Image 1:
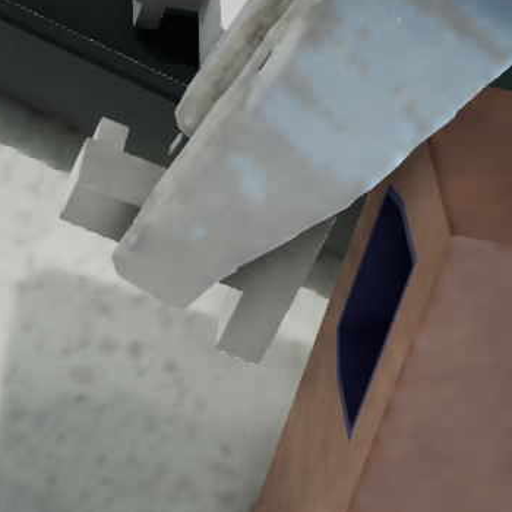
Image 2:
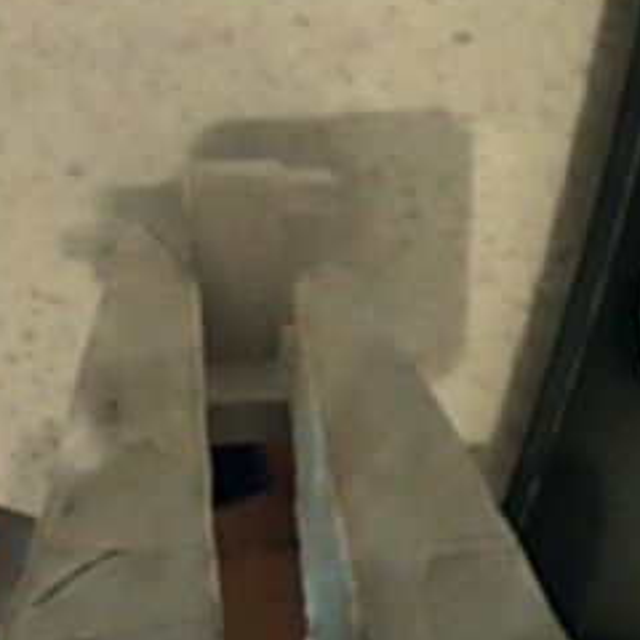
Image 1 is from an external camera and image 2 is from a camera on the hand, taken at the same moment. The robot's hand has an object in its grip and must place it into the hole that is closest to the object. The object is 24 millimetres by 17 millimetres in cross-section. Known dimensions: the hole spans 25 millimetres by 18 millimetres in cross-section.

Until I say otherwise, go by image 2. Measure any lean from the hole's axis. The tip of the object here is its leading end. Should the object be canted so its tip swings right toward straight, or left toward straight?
Right

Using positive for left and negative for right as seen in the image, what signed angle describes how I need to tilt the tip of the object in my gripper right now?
-10.1°

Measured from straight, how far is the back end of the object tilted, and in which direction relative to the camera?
7.4°, toward the camera

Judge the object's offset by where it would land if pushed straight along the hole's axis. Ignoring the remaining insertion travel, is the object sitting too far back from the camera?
Yes.

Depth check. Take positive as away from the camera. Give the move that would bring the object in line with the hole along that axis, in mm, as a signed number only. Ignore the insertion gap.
-1.7

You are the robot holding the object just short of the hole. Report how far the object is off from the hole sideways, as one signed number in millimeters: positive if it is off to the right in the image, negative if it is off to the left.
+10.6 mm

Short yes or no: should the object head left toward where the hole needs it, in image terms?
Yes
